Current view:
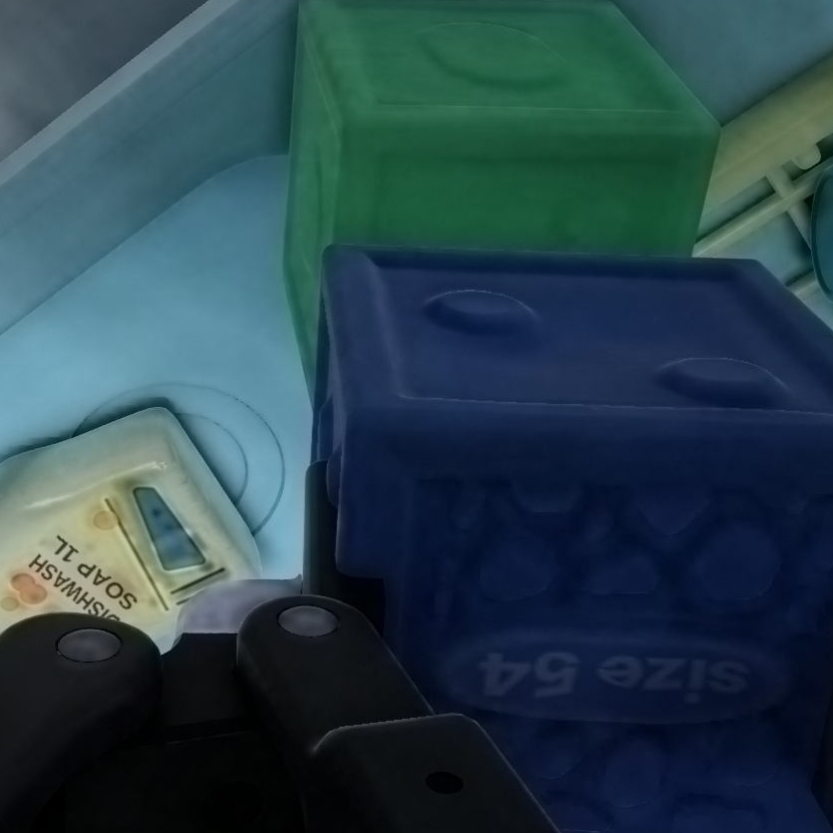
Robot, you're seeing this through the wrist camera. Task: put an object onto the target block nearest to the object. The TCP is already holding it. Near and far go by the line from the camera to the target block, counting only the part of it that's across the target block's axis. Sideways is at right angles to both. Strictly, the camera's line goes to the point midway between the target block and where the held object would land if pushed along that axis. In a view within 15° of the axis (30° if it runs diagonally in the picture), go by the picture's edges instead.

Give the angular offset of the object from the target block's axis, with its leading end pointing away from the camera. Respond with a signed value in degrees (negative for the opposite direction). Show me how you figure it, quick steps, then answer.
If it were straight, the object would be seen about 38° from end-on
It's seen about 27° from end-on
Its back end leans 38 - 27 = 11° towards the camera, so its leading end points away from the camera
Answer: 11
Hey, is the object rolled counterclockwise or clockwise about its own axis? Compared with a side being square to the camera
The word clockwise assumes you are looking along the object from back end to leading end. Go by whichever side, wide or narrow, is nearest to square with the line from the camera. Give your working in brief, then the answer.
Across its leading end, its midline runs from x=310, y=438 to x=726, y=454
Square to the camera, that would run from x=323, y=513 to x=722, y=376
So it's rolled about 24° clockwise
Answer: Clockwise
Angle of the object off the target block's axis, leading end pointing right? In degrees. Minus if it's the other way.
1
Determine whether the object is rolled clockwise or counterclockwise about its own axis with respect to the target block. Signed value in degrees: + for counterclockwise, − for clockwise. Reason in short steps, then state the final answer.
Across its leading end, its midline runs from x=310, y=438 to x=726, y=454
Matched to the target block, that would run from x=310, y=435 to x=725, y=456
So it's rolled about 1° counterclockwise
Answer: 1
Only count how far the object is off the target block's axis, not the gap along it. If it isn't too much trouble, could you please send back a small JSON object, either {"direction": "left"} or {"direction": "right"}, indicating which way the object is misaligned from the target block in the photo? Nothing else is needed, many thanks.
{"direction": "left"}
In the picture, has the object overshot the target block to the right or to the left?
It has overshot to the left.
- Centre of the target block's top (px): x=509, y=292
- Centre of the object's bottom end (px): x=517, y=446
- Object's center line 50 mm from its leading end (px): x=595, y=661
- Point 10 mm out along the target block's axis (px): x=525, y=326
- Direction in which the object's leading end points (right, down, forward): [0.04, -0.40, 0.92]
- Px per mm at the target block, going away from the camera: 5.7
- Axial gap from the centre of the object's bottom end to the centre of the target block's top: 36.1 mm
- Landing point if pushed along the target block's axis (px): x=459, y=309
